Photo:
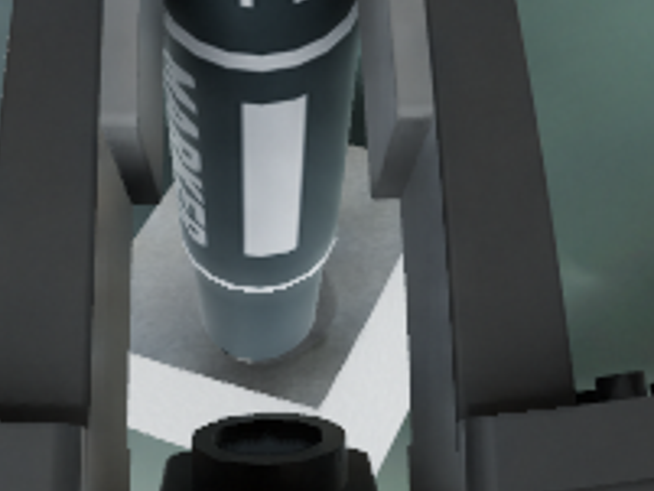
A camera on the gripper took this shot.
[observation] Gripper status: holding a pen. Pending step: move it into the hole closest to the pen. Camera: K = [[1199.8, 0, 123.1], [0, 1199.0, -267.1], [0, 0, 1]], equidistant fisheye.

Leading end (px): (257, 307)
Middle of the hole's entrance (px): (272, 309)
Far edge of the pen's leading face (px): (239, 259)
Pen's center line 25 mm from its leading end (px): (258, 246)
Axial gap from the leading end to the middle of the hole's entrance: 9.1 mm
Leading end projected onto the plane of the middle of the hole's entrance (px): (271, 336)
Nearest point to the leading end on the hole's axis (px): (259, 280)
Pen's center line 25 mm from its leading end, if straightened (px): (217, 217)

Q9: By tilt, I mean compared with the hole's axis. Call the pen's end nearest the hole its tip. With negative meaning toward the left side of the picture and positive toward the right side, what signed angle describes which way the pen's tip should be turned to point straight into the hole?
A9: +9°

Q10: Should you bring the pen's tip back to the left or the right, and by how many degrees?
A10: The right, 9°

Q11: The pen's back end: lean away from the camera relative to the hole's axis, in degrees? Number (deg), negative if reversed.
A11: -19

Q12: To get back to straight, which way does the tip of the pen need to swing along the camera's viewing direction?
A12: Toward the camera

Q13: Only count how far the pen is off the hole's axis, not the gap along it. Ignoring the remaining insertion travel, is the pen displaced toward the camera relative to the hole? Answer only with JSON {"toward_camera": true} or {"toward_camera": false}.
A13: {"toward_camera": true}
